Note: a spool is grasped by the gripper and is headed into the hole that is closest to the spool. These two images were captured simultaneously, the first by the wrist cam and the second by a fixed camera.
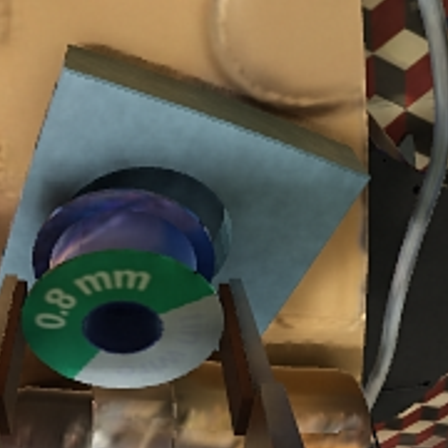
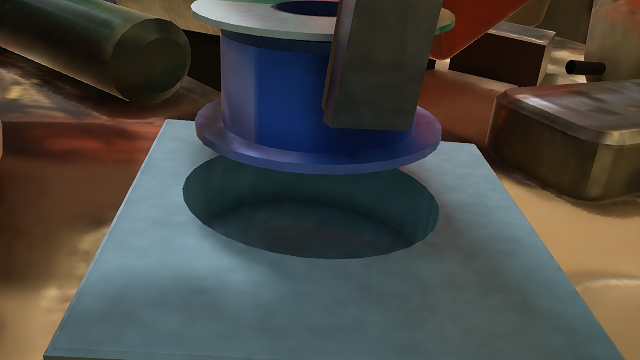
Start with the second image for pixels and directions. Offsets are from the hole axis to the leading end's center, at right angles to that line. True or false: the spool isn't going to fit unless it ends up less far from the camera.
True
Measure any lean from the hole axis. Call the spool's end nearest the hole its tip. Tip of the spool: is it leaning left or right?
Right.
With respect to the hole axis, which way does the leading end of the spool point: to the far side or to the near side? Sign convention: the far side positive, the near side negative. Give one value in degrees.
0
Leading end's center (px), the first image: (123, 262)
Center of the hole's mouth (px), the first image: (143, 243)
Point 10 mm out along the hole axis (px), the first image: (145, 262)
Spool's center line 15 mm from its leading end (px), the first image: (122, 297)
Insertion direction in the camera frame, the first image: [-0.08, -0.65, 0.76]
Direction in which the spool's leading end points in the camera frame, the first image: [-0.05, -0.69, 0.72]
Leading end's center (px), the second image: (318, 127)
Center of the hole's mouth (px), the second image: (312, 192)
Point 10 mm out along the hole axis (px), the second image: (316, 152)
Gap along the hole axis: 13.4 mm
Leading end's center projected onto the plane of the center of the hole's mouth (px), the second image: (313, 179)
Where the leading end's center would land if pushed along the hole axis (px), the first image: (122, 236)
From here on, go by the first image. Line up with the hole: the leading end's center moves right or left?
Right
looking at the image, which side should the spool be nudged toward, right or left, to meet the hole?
right
